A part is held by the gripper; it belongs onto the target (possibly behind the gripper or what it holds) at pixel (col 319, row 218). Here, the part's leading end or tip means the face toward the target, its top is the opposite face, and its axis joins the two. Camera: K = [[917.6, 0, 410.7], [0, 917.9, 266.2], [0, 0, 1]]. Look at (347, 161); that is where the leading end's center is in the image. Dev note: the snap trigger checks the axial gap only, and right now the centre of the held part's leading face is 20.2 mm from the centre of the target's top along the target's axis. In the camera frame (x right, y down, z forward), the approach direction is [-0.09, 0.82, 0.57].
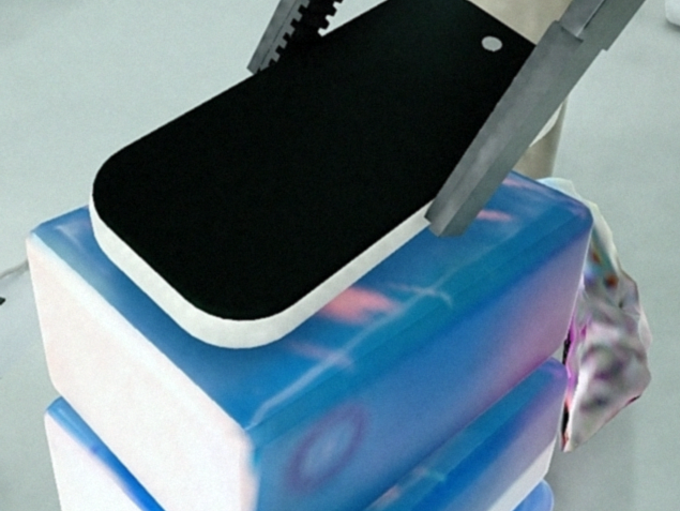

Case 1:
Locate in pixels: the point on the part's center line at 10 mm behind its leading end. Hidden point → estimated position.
(350, 133)
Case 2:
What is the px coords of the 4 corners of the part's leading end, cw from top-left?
(66, 220), (426, 9), (577, 112), (233, 379)
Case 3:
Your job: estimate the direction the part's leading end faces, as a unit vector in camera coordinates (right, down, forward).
[-0.13, 0.60, 0.79]
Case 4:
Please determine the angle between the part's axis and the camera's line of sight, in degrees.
44 degrees
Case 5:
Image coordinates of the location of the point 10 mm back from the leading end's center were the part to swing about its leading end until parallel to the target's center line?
(349, 126)
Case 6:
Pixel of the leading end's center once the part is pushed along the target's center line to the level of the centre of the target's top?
(343, 227)
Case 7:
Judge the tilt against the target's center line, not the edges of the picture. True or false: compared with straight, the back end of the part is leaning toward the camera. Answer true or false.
true
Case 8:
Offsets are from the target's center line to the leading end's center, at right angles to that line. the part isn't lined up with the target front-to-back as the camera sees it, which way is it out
forward, toward the camera
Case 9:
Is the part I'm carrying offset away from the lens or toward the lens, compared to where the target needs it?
It's offset toward the lens.
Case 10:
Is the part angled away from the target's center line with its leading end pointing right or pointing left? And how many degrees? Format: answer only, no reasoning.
Left, 2 degrees
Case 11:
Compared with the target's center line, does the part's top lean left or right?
Right
